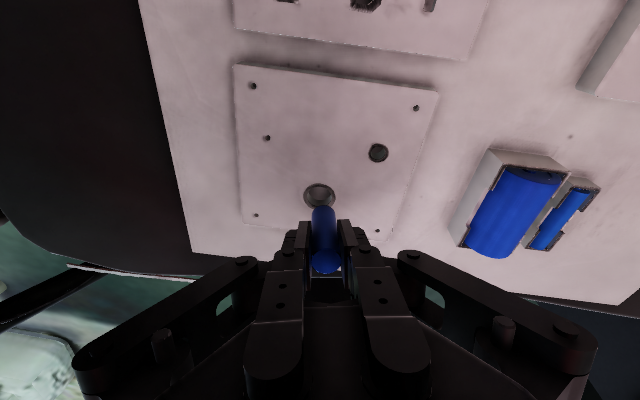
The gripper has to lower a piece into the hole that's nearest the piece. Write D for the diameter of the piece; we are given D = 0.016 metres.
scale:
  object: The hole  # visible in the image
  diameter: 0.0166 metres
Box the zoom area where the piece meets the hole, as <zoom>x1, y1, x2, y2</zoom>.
<zoom>240, 150, 400, 310</zoom>
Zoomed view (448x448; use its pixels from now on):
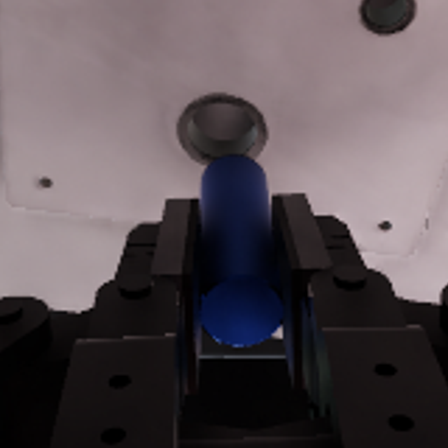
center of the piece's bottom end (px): (233, 183)
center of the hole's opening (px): (222, 132)
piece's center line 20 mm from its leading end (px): (236, 227)
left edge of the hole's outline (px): (187, 128)
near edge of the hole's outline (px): (224, 102)
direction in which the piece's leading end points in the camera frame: [-0.02, -0.42, 0.91]
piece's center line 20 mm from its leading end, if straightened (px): (229, 239)
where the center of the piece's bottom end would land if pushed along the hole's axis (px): (235, 157)

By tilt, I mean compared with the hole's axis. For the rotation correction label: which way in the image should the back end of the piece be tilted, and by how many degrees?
Left, 3.6°

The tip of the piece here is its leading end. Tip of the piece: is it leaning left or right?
Left.

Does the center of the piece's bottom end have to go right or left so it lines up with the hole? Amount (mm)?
3.9 mm left

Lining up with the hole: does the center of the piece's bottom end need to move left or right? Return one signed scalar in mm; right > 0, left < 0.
-3.9

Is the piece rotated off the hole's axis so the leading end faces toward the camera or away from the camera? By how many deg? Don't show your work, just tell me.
9.9° away

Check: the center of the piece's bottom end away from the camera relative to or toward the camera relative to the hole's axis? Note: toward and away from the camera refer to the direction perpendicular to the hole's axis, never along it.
away
